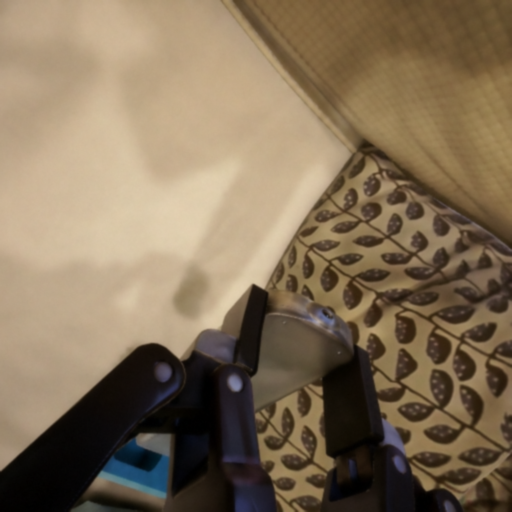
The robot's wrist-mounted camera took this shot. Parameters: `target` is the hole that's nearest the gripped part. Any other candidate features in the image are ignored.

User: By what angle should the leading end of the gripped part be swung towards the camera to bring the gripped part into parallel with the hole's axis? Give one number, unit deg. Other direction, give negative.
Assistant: +8
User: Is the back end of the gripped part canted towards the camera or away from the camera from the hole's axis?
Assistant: Towards
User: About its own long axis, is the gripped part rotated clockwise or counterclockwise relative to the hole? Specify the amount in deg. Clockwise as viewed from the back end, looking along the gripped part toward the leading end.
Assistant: Clockwise, 2°
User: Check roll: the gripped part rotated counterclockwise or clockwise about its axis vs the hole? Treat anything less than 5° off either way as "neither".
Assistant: neither
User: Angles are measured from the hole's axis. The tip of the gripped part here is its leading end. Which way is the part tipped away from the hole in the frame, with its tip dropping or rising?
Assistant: dropping
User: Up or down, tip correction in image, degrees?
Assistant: Up 12°
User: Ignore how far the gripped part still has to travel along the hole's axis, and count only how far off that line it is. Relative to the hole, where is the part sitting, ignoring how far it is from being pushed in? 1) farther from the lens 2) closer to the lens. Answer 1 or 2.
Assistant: 2
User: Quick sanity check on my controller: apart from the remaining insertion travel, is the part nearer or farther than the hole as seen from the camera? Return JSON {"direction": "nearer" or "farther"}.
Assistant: {"direction": "nearer"}
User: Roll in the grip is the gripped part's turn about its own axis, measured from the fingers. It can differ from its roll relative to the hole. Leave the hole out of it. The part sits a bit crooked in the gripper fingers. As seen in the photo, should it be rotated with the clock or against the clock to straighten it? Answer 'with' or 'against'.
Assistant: with
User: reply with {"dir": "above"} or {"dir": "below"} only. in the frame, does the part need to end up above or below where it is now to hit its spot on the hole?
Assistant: {"dir": "below"}
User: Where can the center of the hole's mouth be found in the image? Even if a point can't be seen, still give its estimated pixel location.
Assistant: (138, 449)
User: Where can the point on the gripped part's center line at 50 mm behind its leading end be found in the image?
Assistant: (186, 419)
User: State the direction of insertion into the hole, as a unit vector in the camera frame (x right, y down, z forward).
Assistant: [-0.69, 0.39, 0.61]
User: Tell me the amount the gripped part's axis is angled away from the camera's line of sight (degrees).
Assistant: 24°
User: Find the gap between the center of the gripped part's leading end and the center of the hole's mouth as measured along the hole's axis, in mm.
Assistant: 45 mm
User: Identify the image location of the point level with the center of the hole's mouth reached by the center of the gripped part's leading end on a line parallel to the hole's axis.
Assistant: (123, 445)
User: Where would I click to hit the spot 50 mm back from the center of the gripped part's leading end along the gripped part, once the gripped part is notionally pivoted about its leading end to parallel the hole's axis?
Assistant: (198, 439)
